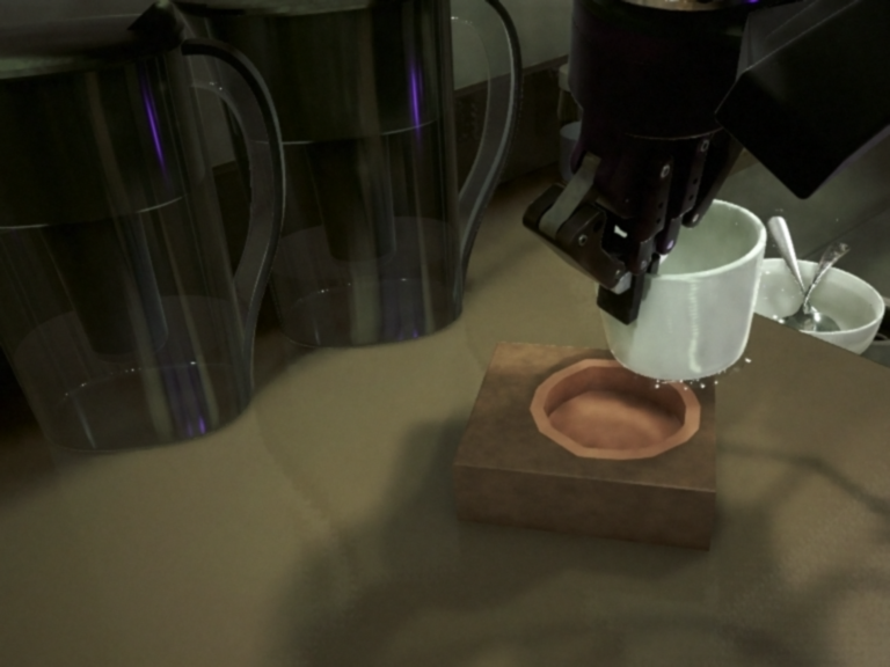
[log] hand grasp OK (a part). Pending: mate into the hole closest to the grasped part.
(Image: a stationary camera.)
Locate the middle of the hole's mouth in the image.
(613, 405)

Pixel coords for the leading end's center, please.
(675, 346)

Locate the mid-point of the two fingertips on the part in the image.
(622, 304)

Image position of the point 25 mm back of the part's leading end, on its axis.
(674, 308)

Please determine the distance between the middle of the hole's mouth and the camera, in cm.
51.6 cm

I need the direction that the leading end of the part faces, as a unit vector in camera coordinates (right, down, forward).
[0.15, 0.83, 0.53]

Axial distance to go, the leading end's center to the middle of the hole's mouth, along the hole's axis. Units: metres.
0.036 m

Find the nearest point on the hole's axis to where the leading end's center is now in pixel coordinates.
(614, 353)

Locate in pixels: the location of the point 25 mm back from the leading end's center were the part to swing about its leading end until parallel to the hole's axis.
(678, 308)

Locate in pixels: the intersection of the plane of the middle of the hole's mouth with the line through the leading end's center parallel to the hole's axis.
(671, 398)

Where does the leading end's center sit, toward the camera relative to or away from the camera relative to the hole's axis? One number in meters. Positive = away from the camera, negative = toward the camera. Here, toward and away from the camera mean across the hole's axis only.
0.010

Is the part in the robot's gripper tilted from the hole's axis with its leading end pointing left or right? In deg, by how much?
Right, 4 degrees

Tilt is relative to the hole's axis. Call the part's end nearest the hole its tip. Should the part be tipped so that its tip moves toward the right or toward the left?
Its tip should move toward the left.

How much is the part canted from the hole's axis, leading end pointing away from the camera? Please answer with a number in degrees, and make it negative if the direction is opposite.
2

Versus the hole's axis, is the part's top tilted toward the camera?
Yes

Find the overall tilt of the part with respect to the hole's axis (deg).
5 degrees
